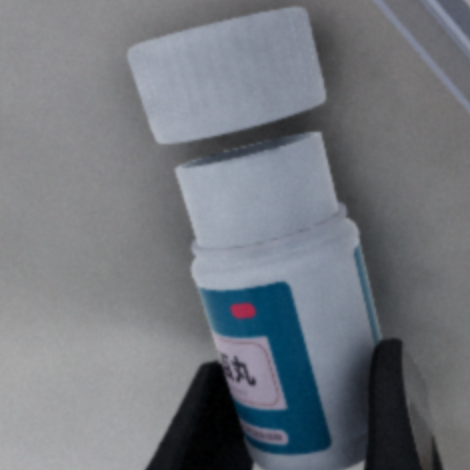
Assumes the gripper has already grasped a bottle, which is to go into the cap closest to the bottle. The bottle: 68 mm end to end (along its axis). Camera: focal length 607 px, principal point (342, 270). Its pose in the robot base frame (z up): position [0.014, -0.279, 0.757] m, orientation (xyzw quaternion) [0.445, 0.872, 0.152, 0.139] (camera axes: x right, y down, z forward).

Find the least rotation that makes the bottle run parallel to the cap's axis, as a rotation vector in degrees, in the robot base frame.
[-3, 3, -1]
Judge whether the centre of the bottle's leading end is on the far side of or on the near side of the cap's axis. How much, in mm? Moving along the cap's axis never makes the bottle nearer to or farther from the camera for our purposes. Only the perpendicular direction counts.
Unclear from this view: probably between 11.0 mm to the near side and 7.0 mm to the far side. A closer look or another angle would help.
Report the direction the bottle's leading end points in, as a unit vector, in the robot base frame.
[-0.66, -0.74, -0.07]
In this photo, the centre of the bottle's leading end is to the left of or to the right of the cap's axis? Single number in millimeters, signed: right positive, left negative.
-0.5
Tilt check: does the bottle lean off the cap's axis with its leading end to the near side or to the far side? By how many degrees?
far side, 4 degrees
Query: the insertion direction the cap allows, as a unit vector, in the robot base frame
[-0.67, -0.74, 0.00]
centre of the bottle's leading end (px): (248, 150)
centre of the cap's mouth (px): (242, 119)
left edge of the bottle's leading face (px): (175, 168)
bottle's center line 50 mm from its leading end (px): (307, 364)
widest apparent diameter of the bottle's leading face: 150 px
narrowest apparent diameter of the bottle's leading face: 11 px
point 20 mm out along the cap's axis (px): (268, 211)
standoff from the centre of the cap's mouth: 6.0 mm
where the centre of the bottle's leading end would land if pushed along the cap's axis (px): (240, 121)
